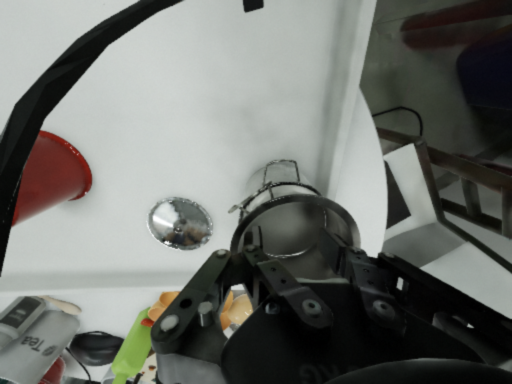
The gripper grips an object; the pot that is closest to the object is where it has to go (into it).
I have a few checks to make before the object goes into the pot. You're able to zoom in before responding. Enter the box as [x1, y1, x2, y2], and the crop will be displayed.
[200, 140, 370, 310]
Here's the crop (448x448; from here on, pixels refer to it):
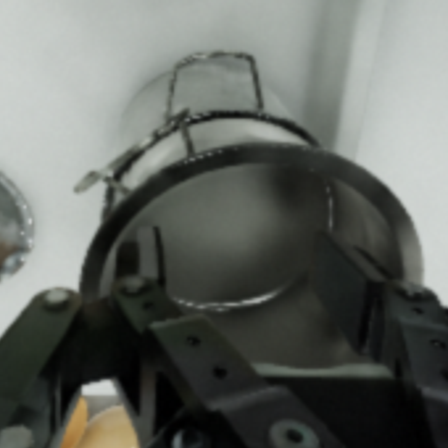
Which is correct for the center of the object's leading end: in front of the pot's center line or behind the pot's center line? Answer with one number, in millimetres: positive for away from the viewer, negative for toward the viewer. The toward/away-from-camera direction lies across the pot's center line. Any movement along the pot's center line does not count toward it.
-4
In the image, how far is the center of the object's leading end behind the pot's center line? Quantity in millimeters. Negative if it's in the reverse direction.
-4
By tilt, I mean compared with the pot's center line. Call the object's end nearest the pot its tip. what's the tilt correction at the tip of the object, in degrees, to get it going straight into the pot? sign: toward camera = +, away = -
+4°
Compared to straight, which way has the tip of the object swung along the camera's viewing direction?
Away from the camera
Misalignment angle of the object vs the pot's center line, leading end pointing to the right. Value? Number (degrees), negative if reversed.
-1
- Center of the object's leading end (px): (224, 221)
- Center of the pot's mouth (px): (223, 223)
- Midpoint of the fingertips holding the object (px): (232, 251)
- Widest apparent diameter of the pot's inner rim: 231 px
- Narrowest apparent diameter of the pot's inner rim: 186 px
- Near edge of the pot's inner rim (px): (195, 123)
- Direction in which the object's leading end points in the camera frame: [-0.02, -0.37, 0.93]
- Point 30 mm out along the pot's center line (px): (238, 277)
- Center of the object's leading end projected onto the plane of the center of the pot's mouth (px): (223, 214)
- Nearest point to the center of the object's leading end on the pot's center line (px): (225, 230)
